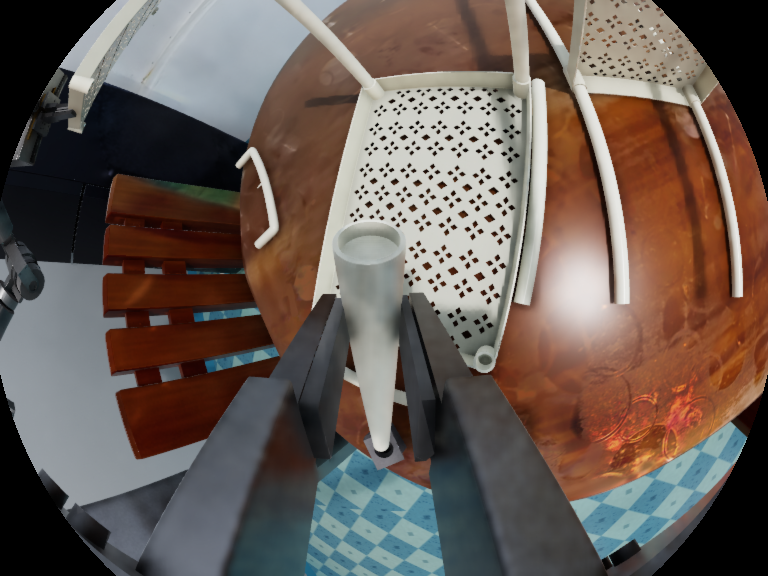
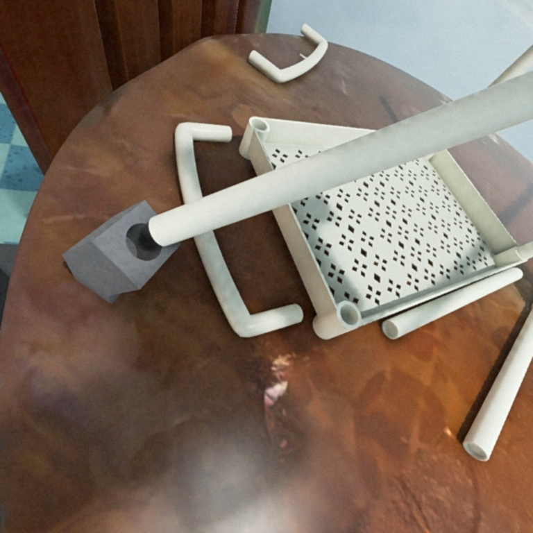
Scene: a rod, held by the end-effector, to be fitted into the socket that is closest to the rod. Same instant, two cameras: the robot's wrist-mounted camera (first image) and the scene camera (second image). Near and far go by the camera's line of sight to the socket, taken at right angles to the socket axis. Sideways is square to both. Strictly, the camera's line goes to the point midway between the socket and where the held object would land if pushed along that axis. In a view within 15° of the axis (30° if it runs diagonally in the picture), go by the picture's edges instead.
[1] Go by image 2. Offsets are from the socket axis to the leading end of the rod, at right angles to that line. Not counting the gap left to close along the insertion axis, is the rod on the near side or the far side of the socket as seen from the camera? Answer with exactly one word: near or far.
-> far
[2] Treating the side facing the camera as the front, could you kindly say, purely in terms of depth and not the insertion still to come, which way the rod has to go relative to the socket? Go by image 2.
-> Toward the front
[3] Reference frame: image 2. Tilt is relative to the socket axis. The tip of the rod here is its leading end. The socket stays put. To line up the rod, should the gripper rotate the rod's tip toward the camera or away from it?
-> Rotate the tip 19° away from the camera.
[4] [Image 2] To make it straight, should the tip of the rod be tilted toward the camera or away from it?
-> The tip should be tilted 19° away from the camera.
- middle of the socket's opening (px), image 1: (383, 449)
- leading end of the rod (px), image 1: (381, 444)
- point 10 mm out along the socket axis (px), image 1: (384, 451)
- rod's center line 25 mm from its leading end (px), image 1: (380, 440)
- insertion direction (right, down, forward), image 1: [-0.01, 0.39, 0.92]
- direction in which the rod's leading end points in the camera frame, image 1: [0.00, 0.67, 0.74]
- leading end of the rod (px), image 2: (159, 231)
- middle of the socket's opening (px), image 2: (144, 241)
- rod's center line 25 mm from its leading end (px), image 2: (202, 216)
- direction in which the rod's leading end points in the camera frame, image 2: [-0.93, 0.27, 0.26]
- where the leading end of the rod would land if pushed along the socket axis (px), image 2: (153, 234)
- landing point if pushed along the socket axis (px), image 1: (381, 443)
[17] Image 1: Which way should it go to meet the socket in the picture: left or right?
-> Right
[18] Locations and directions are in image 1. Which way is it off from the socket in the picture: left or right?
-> Left
